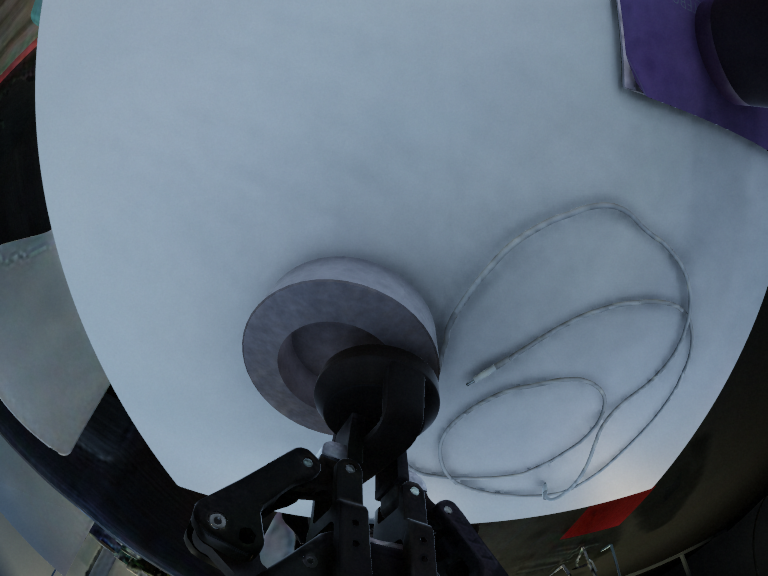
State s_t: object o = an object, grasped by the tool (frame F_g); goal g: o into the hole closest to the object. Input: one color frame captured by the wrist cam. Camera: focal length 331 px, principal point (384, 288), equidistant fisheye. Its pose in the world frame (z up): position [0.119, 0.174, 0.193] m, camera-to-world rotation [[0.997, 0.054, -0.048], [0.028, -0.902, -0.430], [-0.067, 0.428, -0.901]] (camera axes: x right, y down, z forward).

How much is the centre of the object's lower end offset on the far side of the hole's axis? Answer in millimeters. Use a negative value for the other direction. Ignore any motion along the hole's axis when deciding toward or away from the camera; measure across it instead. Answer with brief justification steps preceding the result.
Leading end at (377, 391), hole at (336, 373)
Gap along the axis ≈ 2.9 mm
Pushed straight in, it lands at (378, 388)
Its miss has a component of 6.3 px further from the camera
Scale that way ≈ 1.15 px/mm
Offset = 6.3 / 1.15 = 5.5 mm
Answer: 5.5
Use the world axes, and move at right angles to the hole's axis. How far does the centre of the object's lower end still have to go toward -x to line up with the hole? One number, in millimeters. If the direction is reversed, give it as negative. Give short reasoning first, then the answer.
Move to the right ≈ -27.9 mm, along [0.99, -0.16, 0.00]
Move further from the camera ≈ -5.5 mm, along [-0.16, -0.99, 0.00]
x: -27.9 × 0.99 + -5.5 × -0.16 = -26.7 mm
Answer: 26.7
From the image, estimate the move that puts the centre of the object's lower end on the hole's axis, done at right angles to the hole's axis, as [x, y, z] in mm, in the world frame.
[-26.6, 10.0, 0.0]
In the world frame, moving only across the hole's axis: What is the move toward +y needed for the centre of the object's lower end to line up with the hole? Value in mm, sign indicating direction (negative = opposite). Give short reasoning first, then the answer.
Move to the right ≈ -27.9 mm, along [0.99, -0.16, 0.00]
Move further from the camera ≈ -5.5 mm, along [-0.16, -0.99, 0.00]
y: -27.9 × -0.16 + -5.5 × -0.99 = 9.9 mm
Answer: 9.9
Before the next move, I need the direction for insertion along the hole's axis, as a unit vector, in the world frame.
[0.00, 0.00, -1.00]
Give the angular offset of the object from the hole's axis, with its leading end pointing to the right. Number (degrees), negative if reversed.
0
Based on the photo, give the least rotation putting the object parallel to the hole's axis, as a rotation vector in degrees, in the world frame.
[-1, 0, 0]
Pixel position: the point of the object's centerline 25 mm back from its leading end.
(374, 421)
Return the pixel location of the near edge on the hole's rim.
(344, 322)
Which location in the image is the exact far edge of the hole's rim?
(330, 413)
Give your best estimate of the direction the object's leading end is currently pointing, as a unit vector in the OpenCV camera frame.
[0.08, -0.44, 0.89]
